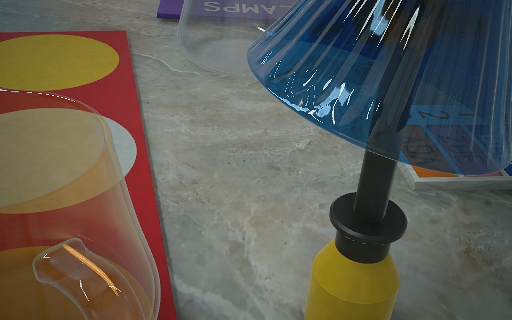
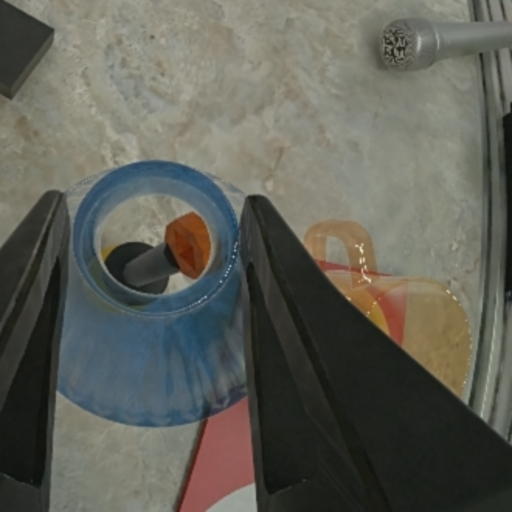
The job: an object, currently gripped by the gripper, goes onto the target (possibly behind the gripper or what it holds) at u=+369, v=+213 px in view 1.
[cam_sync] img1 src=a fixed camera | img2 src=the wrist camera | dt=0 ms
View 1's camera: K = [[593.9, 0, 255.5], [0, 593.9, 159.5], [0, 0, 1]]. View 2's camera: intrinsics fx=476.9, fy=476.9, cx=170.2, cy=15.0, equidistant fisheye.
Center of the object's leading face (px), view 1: [377, 97]
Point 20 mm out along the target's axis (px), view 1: [378, 168]
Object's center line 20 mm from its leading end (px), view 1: [401, 45]
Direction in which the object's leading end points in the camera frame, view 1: [-0.31, 0.83, 0.46]
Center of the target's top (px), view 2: [136, 273]
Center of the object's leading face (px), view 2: [154, 290]
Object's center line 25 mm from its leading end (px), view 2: [154, 279]
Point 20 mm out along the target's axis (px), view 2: [147, 268]
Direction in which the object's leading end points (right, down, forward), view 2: [-0.03, 0.65, 0.76]
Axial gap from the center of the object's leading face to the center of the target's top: 0.0424 m
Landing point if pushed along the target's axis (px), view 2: [130, 296]
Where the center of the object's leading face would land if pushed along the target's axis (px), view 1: [357, 196]
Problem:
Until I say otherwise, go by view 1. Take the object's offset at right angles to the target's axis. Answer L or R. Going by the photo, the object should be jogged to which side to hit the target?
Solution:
R
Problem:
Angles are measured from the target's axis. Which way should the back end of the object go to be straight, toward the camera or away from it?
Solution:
Toward the camera, by 7°.
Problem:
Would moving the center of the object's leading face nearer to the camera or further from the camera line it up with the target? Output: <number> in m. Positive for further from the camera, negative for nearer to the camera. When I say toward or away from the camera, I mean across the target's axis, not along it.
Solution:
-0.0092
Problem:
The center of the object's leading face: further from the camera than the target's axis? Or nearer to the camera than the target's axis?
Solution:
Further
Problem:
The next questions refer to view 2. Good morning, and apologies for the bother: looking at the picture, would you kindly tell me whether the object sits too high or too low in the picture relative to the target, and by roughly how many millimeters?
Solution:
Too low, by 10.5 mm
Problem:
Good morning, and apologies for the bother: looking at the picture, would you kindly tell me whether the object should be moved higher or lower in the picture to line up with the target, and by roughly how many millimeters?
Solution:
Higher, by 10.5 mm
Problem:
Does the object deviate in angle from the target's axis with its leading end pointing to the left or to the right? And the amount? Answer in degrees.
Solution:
14 deg right
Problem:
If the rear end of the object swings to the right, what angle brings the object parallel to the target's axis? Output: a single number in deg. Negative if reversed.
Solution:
14
